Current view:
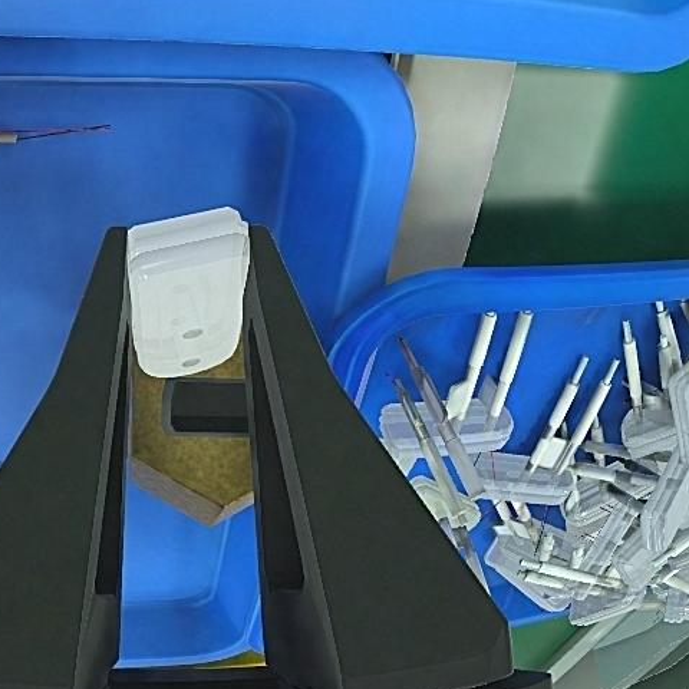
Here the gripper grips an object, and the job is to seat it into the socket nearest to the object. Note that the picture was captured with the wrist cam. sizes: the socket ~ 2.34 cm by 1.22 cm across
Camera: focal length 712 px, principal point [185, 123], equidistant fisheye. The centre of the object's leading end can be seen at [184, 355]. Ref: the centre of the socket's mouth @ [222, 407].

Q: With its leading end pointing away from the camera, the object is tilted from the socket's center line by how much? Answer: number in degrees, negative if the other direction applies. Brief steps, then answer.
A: If it were straight, the object would be seen about 22° from end-on
It's seen about 23° from end-on
Its tail end leans 23 - 22 = 1° away from the camera, so its leading end points towards the camera
So: -1
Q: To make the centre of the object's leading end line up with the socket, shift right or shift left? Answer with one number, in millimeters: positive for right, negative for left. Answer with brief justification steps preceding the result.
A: Leading end at [184, 355], socket at [222, 407]
Gap along the axis ≈ 8.3 mm
Pushed straight in, it lands at [182, 368]
Its miss has a component of 50.0 px left
Scale that way ≈ 4.38 px/mm
Offset = 50.0 / 4.38 = 11.4 mm
So: 11.4
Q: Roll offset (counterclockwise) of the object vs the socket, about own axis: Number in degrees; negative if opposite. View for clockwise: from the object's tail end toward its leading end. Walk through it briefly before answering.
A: Across its leading end, its midline runs from [157, 361] to [211, 349]
Matched to the socket, that would run from [156, 355] to [212, 355]
So it's rolled about 15° counterclockwise
So: 15
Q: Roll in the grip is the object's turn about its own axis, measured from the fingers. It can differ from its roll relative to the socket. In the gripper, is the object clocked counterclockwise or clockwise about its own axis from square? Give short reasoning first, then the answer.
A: Across its leading end, its midline runs from [157, 361] to [211, 349]
Square in the fingers, that would run from [156, 355] to [212, 355]
So it's rolled about 13° counterclockwise
So: counterclockwise
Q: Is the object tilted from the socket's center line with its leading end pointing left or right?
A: right
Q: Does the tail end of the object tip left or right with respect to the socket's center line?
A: left
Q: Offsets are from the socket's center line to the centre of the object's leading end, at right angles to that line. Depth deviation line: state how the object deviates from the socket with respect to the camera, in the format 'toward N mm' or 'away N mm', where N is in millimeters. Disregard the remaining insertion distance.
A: away 6.6 mm
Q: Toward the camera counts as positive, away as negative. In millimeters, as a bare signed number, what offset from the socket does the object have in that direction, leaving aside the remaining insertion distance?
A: -6.6
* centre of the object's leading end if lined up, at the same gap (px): [227, 395]
